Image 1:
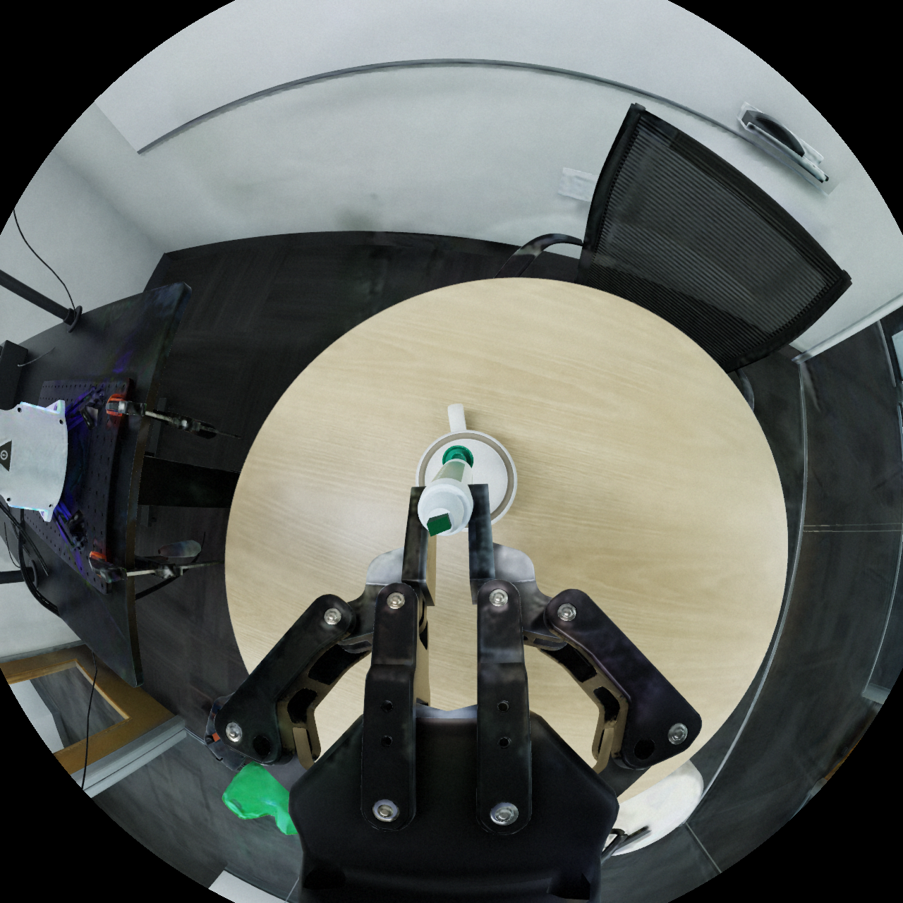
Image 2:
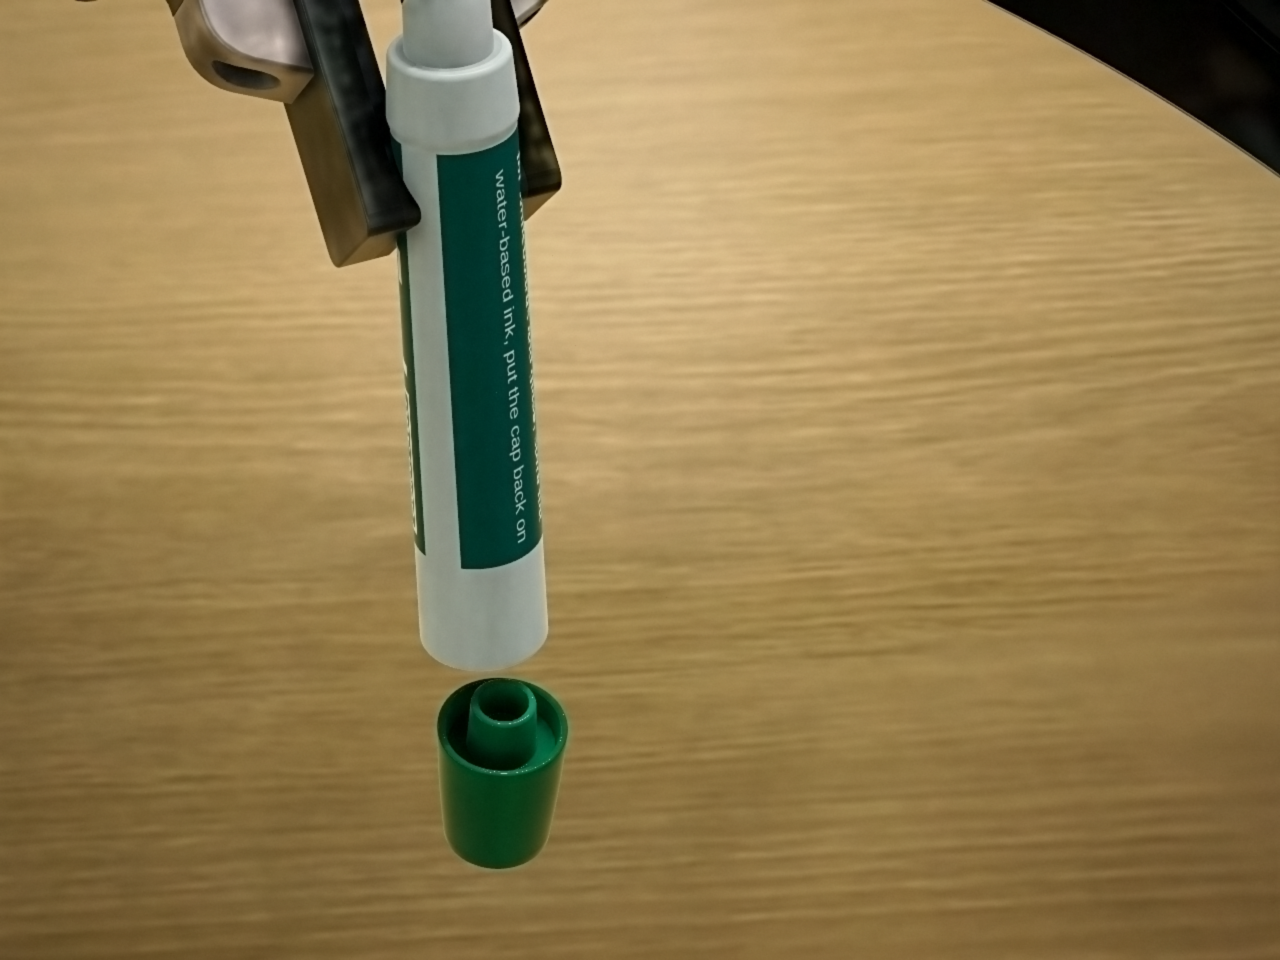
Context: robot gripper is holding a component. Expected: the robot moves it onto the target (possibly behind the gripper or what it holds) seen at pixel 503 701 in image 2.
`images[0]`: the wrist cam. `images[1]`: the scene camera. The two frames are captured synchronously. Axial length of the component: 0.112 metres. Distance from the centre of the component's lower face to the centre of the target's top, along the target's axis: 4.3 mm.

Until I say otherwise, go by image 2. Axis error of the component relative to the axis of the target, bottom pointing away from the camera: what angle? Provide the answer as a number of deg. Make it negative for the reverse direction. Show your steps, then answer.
Bottom at (484, 634)
50 mm back along its center line: (466, 335)
If it were straight, that would be at (495, 378)
The difference has a component of 47.3 px away from the camera
At about 5.11 px/mm, that's 47.3 / 5.11 = 9.3 mm
Its top leans asin(9.3 / 50) = 11° that way, so its bottom points towards the camera
Answer: -11
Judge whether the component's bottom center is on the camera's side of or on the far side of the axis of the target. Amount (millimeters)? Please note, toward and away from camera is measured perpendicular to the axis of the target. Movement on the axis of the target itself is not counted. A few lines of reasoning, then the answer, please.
Bottom at (484, 634), target at (503, 701)
Gap along the axis ≈ 4.3 mm
Pushed straight on, it lands at (483, 654)
Its miss has a component of 45.7 px away from the camera
Scale that way ≈ 5.24 px/mm
Offset = 45.7 / 5.24 = 8.7 mm
Answer: Far side, 8.7 mm
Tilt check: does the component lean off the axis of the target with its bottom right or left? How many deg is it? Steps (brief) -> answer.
Bottom at (484, 634)
50 mm back along its center line: (466, 335)
If it were straight, that would be at (495, 378)
The difference has a component of 32.0 px left
At about 7.51 px/mm, that's 32.0 / 7.51 = 4.3 mm
Its top leans asin(4.3 / 50) = 5° that way, so its bottom points right
Answer: Right, 5°
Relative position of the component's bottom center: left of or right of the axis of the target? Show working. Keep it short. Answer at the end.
Bottom at (484, 634), target at (503, 701)
Gap along the axis ≈ 4.3 mm
Pushed straight on, it lands at (483, 654)
Its miss has a component of 22.3 px left
Scale that way ≈ 7.04 px/mm
Offset = 22.3 / 7.04 = 3.2 mm
Answer: Left
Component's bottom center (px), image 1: (456, 474)
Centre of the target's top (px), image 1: (457, 459)
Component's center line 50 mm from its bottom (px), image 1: (451, 488)
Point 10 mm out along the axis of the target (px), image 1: (456, 457)
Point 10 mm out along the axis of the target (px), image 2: (506, 653)
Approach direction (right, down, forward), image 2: [-0.06, 0.71, 0.70]
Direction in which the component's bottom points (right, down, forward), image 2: [0.02, 0.83, 0.56]
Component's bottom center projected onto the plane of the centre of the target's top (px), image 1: (456, 475)
